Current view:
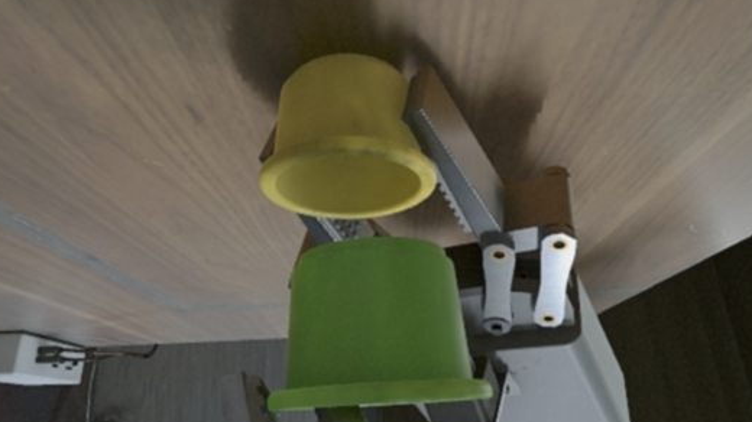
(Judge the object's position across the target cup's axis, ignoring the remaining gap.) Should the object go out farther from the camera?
Yes
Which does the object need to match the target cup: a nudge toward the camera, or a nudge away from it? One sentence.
It needs a nudge away from the camera.
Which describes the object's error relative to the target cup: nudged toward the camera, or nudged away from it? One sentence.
It's nudged toward the camera.
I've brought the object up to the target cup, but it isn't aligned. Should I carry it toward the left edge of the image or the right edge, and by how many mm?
The left edge, 6 mm
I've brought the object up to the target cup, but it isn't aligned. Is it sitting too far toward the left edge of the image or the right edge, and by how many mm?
The right edge, 6 mm
